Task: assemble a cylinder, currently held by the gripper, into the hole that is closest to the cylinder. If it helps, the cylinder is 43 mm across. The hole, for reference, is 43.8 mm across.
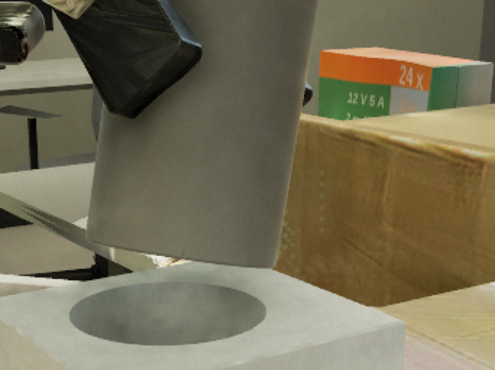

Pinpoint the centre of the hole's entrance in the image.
(167, 310)

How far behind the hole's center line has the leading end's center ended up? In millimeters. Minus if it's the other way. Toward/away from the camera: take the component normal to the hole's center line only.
6

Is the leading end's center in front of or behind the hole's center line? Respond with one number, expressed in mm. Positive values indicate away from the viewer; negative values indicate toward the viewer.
6

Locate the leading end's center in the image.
(180, 253)

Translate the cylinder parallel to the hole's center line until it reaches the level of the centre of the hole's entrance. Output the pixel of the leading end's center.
(181, 302)

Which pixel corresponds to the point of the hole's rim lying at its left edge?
(69, 312)

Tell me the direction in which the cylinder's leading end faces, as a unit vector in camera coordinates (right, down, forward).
[-0.15, 0.98, 0.15]

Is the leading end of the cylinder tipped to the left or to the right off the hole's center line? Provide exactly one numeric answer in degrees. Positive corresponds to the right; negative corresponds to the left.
-10

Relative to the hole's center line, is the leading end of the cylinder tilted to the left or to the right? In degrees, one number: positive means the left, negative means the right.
10

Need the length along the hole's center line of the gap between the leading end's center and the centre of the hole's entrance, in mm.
11

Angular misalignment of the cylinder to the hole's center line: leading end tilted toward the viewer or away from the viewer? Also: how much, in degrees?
12° toward

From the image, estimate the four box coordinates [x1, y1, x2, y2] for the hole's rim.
[69, 282, 265, 345]
